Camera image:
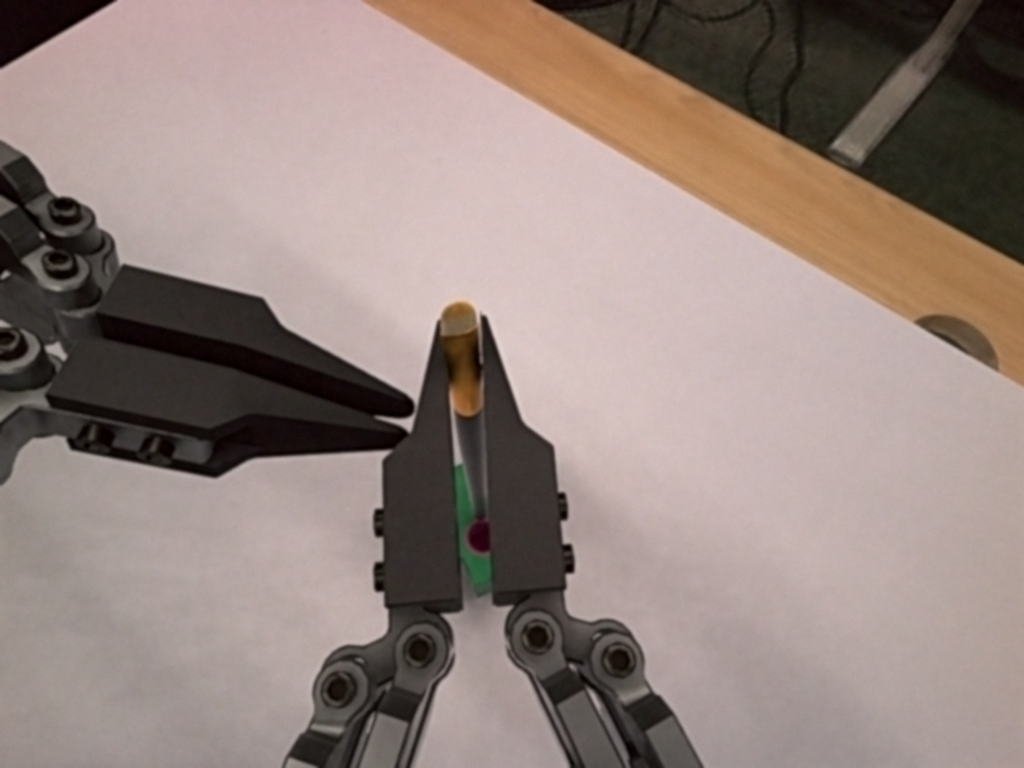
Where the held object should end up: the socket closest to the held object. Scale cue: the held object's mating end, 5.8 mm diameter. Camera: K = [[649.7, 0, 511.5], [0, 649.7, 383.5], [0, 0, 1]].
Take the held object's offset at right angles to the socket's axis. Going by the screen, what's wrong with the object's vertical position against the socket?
It's high
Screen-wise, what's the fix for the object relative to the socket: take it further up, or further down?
Take it further down on the screen.
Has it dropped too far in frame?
No
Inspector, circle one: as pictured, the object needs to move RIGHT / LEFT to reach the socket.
Right
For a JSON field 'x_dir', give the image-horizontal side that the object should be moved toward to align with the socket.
right
